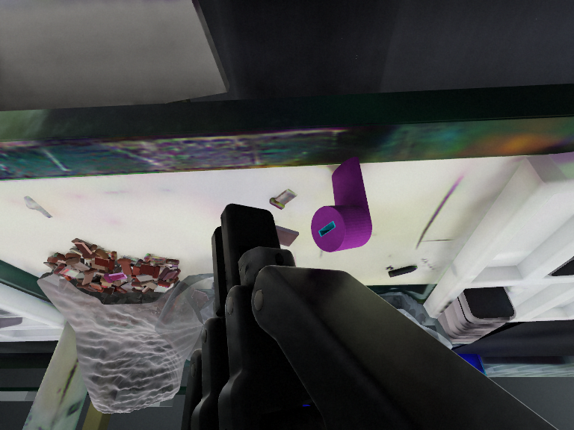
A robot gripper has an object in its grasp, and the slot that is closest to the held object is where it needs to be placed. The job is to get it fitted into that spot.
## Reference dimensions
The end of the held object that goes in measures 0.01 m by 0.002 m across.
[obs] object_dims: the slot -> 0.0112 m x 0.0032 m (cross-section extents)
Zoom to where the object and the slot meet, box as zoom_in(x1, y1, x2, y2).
zoom_in(250, 190, 360, 300)
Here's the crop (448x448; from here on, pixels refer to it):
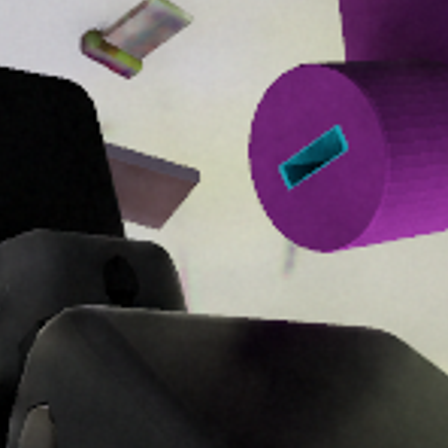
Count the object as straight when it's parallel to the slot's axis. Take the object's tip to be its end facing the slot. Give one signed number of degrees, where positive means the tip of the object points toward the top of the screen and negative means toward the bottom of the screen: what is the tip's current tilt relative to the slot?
-21
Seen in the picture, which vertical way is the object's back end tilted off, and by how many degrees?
Up, 21°
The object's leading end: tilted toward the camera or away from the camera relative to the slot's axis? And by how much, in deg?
Toward, 14°
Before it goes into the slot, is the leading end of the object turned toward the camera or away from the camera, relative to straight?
toward
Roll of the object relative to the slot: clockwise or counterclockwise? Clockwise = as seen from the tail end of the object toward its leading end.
Counterclockwise
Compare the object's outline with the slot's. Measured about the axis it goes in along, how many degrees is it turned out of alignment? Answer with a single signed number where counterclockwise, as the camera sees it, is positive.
+10 degrees
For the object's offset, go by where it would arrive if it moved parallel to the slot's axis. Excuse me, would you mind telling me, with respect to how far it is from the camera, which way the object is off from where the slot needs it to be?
Too near the camera
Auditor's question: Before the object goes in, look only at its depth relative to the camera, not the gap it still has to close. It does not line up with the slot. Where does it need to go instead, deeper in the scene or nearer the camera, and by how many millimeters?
Deeper in the scene, 1.0 mm
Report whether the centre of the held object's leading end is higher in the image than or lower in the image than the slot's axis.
Lower
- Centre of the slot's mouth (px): (312, 158)
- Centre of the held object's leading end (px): (179, 201)
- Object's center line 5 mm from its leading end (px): (142, 190)
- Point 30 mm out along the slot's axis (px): (134, 178)
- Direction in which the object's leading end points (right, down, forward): [0.89, 0.28, 0.37]
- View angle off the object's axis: 66°
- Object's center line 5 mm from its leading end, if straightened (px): (146, 206)
